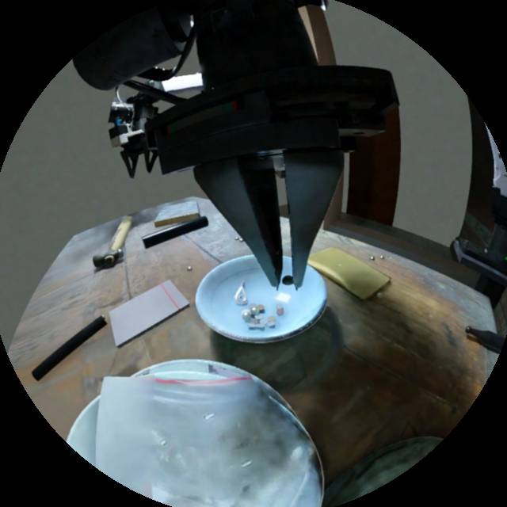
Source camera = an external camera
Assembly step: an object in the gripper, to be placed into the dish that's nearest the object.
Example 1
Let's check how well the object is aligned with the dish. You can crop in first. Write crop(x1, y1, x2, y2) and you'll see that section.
crop(160, 170, 450, 460)
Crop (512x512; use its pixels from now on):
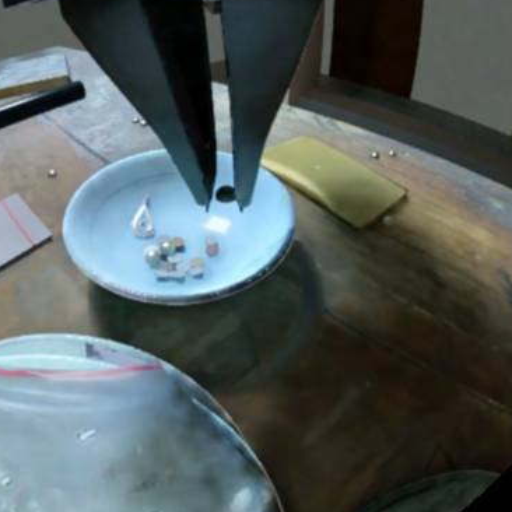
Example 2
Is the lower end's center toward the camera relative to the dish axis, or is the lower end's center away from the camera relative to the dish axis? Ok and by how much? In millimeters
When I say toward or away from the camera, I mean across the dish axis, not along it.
7.7 mm toward
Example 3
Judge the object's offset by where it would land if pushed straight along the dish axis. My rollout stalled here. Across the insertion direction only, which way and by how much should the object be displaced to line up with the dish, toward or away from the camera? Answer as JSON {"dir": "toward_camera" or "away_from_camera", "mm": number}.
{"dir": "away_from_camera", "mm": 7.7}
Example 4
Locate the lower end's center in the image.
(226, 196)
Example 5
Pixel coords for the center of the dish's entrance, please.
(178, 203)
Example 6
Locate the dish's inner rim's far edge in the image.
(183, 150)
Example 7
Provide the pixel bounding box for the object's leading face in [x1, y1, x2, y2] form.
[214, 189, 238, 203]
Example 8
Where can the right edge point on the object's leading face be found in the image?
(238, 195)
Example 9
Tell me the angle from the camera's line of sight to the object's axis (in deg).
52
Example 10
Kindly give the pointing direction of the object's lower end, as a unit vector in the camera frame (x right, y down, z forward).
[0.16, 0.87, 0.47]
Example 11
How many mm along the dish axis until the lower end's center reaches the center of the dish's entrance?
9.4 mm
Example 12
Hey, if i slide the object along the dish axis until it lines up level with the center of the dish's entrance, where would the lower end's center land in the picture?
(225, 216)
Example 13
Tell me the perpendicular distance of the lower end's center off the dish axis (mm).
19.2
